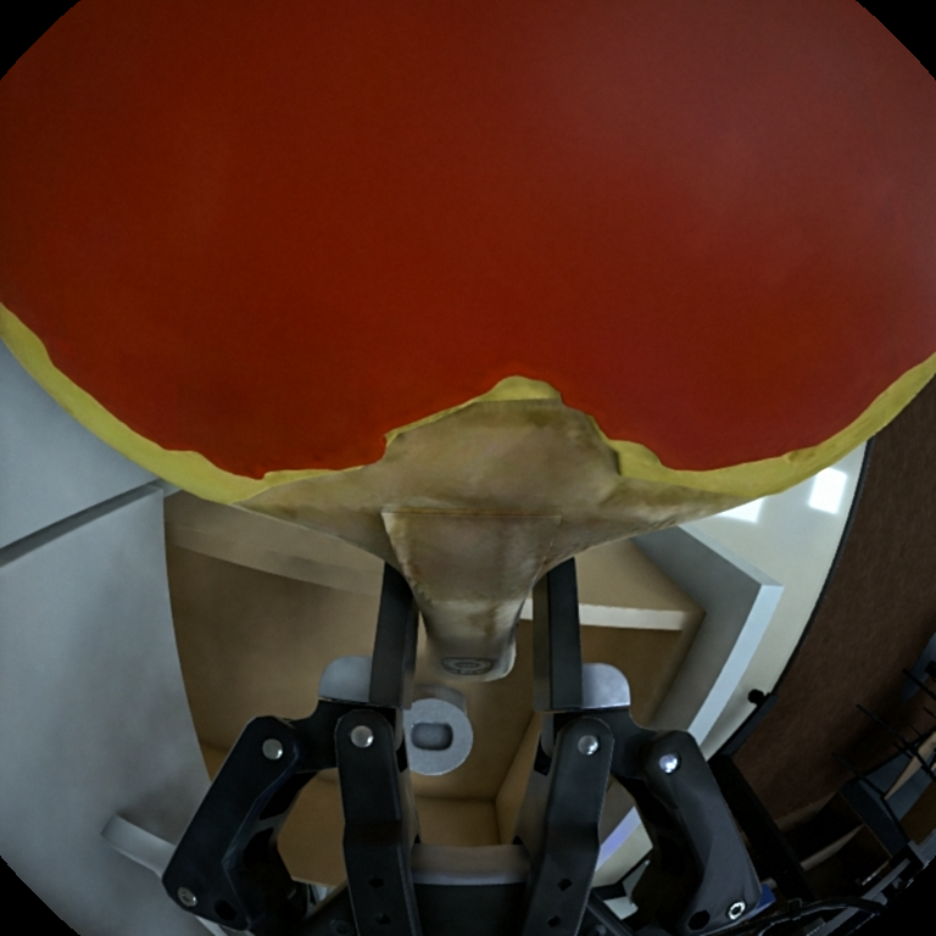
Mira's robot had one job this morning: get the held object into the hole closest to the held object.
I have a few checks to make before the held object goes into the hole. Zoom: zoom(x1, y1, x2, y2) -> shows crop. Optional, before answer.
zoom(150, 290, 670, 810)
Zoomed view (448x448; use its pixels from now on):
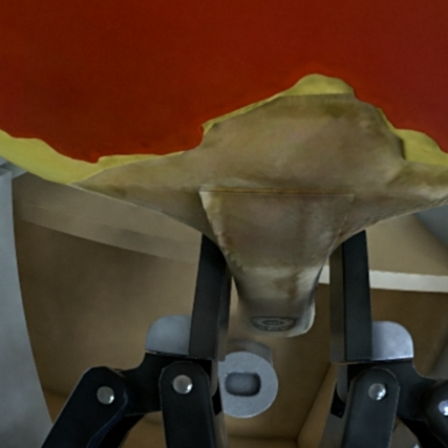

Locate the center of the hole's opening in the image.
(242,383)

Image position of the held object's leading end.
(275,310)

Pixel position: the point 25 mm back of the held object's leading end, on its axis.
(277,294)

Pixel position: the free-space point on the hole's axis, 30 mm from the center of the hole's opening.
(244,379)

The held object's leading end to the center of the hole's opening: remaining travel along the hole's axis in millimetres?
Hard to tell from nearly end-on: roughly 176 to 213 mm. A look from the side would settle it.

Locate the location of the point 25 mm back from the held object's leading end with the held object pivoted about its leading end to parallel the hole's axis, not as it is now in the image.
(284,288)

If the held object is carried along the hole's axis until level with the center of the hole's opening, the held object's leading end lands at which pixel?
(245,377)

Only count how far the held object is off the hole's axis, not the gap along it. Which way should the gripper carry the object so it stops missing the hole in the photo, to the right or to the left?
It should carry it to the left.

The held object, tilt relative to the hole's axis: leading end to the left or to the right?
right

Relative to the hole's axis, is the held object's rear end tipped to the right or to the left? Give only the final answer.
left

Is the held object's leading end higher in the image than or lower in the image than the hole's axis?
higher

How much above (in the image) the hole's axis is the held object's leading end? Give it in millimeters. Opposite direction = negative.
6.8

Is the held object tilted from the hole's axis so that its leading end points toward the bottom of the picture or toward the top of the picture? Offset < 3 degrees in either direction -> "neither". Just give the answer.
up

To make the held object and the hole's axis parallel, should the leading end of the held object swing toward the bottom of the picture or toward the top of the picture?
down
